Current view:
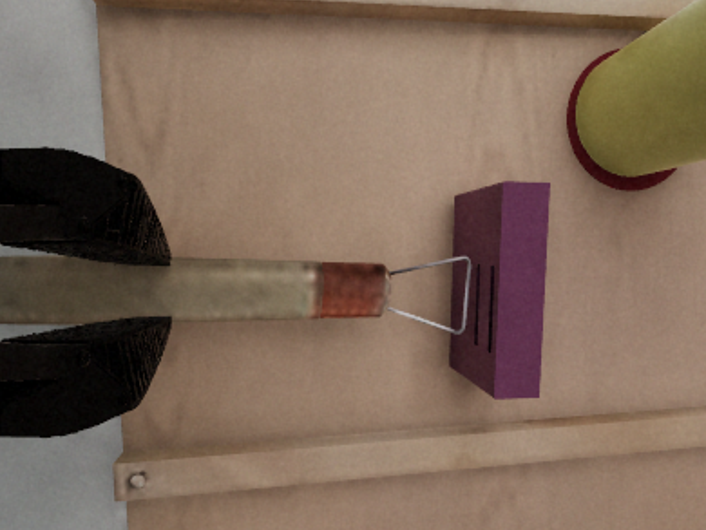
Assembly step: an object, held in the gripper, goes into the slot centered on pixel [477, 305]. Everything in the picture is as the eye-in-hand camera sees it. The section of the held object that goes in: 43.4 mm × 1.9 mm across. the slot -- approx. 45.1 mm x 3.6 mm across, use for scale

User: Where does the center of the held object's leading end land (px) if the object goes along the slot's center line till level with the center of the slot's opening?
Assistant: (474, 295)

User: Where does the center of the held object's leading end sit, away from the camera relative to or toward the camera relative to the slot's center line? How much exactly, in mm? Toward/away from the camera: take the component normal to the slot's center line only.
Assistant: Unclear from this view: somewhere between 3.0 mm toward and 7.0 mm away. I'd look again from closer, or from another side.

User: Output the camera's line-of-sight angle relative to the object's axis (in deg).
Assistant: 54°

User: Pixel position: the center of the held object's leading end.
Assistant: (468, 295)

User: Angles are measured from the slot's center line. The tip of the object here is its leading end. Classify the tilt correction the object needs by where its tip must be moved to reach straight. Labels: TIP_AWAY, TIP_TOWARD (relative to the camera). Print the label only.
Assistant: TIP_TOWARD

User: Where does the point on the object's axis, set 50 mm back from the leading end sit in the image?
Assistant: (386, 295)

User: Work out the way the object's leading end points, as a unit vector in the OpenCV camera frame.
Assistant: [0.94, 0.00, 0.34]

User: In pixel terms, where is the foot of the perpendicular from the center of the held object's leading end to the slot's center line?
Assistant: (471, 305)
